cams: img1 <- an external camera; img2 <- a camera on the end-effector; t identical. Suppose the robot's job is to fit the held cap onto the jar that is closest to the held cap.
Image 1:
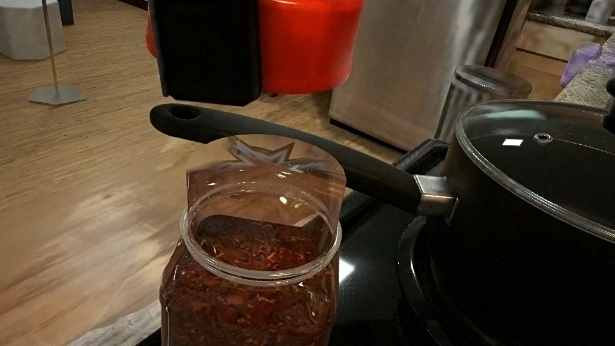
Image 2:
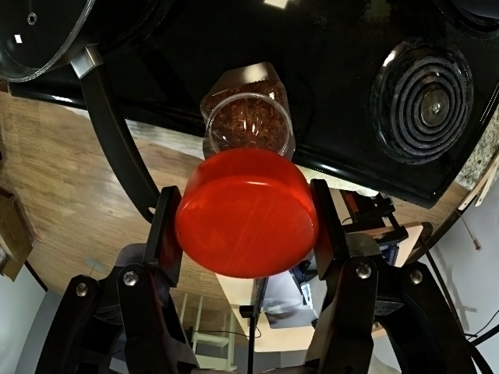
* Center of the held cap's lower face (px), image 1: (251, 54)
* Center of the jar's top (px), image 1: (268, 168)
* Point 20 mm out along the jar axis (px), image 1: (274, 109)
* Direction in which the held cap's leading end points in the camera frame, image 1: [-0.17, 0.84, 0.51]
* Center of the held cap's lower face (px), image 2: (247, 204)
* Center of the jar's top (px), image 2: (247, 150)
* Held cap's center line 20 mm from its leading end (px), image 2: (245, 237)
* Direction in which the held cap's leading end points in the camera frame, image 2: [0.02, -0.57, 0.82]
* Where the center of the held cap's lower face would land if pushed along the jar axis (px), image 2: (249, 163)
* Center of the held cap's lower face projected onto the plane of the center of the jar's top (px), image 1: (243, 162)
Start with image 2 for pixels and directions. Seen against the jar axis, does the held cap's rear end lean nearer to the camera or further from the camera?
Nearer
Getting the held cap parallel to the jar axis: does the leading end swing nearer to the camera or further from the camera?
Nearer
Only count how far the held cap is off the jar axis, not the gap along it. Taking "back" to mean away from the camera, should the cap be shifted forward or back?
forward
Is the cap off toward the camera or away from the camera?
away from the camera
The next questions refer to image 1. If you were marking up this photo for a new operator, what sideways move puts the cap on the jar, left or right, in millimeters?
Right, 8.0 mm
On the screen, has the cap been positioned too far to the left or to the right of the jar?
It has been positioned too far to the left.
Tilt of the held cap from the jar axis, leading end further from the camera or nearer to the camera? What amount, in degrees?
Further, 1°
